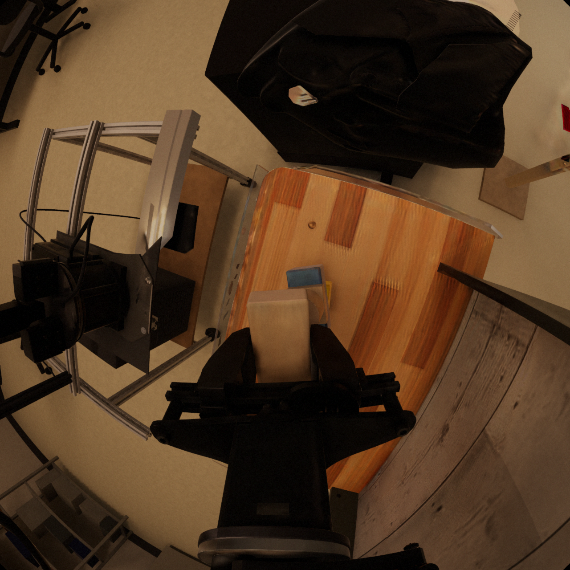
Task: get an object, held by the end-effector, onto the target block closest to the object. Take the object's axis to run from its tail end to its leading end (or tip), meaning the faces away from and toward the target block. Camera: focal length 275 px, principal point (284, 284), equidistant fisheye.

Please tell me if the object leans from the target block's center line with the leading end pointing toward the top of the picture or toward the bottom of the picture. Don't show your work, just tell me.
up
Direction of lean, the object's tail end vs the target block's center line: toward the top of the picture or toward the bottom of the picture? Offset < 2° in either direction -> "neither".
down
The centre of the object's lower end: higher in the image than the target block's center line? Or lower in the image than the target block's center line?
lower
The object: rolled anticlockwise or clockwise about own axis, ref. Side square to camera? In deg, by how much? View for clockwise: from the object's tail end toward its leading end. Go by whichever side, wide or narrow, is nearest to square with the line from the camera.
5° anticlockwise
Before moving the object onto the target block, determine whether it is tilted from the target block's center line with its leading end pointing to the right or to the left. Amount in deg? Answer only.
14° left
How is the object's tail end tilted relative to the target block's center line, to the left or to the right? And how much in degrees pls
14° right
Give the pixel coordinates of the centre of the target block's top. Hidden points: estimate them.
(298, 316)
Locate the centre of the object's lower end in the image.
(282, 340)
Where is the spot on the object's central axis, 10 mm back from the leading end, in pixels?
(282, 350)
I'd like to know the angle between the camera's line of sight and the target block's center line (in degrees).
19
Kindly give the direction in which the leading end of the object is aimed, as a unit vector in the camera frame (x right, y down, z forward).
[0.00, -0.37, 0.93]
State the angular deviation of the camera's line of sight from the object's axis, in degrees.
33
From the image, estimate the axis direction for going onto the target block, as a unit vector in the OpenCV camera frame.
[0.24, -0.15, 0.96]
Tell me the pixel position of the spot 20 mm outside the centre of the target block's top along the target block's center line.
(291, 325)
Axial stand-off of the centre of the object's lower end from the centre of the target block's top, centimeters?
4.0 cm
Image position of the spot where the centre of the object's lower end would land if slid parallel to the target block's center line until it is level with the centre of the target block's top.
(297, 320)
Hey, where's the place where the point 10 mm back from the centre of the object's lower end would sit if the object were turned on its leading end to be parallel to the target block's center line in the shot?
(277, 346)
